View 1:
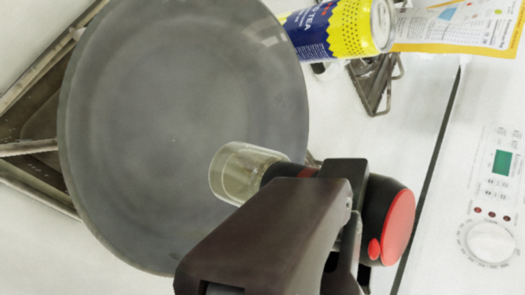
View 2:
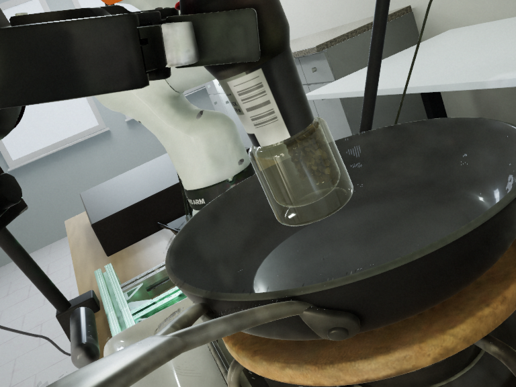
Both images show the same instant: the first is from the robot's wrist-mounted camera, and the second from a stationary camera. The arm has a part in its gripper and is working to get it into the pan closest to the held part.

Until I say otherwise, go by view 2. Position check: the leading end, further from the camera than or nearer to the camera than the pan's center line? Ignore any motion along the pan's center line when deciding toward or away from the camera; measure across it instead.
Nearer
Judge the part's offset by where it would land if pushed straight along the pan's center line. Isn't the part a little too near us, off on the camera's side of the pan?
Yes
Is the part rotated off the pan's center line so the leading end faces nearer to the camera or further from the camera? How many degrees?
Further, 4°
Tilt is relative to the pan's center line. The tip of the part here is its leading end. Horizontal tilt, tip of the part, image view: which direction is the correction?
Left
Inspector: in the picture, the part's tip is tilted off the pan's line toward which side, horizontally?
Right
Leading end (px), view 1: [231, 170]
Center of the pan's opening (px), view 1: [225, 131]
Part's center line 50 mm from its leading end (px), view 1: [284, 188]
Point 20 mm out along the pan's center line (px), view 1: [245, 132]
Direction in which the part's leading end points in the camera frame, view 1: [-0.72, -0.18, 0.67]
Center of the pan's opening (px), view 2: [334, 189]
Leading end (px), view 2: [316, 205]
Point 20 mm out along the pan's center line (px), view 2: [323, 157]
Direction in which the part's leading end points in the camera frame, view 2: [0.41, 0.84, 0.35]
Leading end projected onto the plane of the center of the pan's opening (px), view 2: [318, 212]
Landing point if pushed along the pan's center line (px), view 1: [227, 169]
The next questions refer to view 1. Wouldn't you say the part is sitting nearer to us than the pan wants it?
No
